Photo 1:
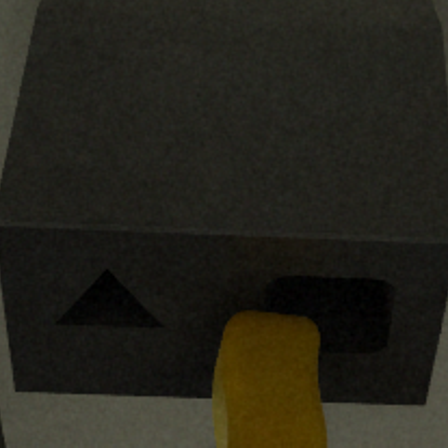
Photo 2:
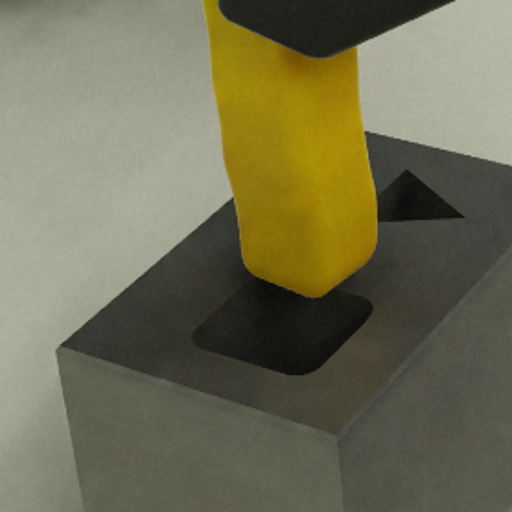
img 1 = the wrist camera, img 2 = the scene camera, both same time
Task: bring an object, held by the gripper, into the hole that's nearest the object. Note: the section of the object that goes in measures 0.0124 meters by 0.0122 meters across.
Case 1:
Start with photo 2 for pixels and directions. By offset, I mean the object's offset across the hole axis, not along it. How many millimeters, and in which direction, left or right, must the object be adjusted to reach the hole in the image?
4 mm, left

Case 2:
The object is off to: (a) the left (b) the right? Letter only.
b

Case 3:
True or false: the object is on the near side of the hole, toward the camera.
False

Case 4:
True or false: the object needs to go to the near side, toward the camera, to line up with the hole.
True

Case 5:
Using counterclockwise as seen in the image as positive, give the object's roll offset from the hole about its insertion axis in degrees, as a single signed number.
-7

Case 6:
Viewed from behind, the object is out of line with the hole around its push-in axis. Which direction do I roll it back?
Counterclockwise

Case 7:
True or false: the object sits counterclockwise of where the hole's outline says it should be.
False.
